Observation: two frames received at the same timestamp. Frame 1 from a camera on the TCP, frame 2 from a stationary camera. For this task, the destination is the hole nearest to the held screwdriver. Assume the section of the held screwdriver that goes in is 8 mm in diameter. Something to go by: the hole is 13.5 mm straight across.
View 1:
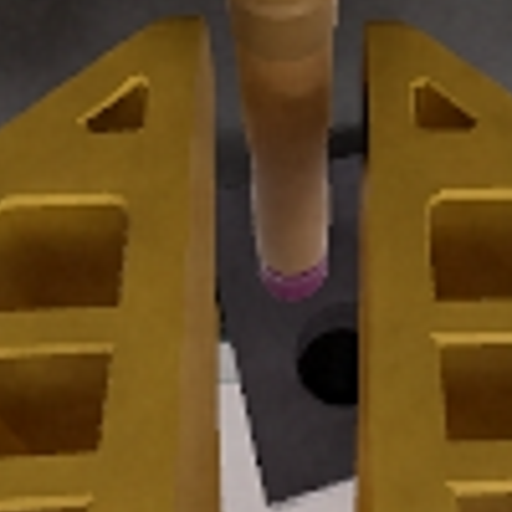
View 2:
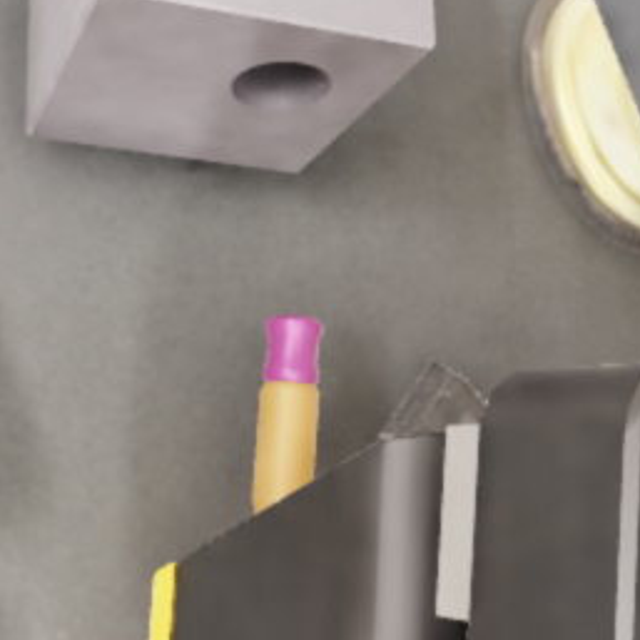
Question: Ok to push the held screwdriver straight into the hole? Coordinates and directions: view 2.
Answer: No. Tilt the held screwdriver's tail end 5.2 degrees to the right and 6.9 degrees nearer to the camera, pivoting on its leading end. Shift the held screwdriver 9 mm nearer to the camera. Then push it straight in.
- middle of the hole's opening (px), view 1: (344, 354)
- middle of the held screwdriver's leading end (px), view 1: (293, 268)
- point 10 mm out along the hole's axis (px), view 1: (346, 344)
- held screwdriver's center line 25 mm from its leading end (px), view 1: (290, 190)
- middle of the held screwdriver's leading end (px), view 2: (294, 319)
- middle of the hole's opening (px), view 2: (280, 86)
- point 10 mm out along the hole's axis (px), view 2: (282, 155)
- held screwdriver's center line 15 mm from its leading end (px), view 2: (287, 428)
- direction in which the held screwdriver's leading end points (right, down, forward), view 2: [0.08, -0.99, 0.08]
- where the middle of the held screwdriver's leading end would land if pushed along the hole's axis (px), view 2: (290, 116)
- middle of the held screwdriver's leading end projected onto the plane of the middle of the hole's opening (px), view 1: (296, 306)
